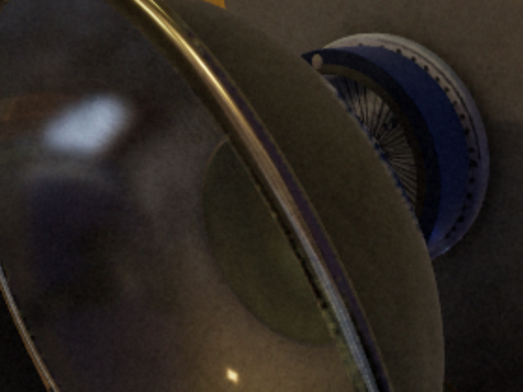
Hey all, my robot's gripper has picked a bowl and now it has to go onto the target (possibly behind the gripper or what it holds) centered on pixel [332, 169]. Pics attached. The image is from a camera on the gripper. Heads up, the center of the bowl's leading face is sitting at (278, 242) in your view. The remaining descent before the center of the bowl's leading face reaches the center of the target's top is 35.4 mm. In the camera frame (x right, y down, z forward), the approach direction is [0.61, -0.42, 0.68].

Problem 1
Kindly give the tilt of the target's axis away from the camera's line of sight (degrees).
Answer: 42

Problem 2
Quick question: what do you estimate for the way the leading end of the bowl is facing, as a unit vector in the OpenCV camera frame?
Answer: [0.60, -0.43, 0.68]

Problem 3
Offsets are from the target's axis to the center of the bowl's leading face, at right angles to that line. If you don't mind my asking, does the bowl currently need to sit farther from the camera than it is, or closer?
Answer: closer

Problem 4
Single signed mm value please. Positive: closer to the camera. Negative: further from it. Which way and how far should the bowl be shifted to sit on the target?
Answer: 5.7

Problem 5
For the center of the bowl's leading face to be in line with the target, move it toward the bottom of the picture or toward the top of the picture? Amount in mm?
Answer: 16.4 mm up

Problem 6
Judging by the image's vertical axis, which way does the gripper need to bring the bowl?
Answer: Up
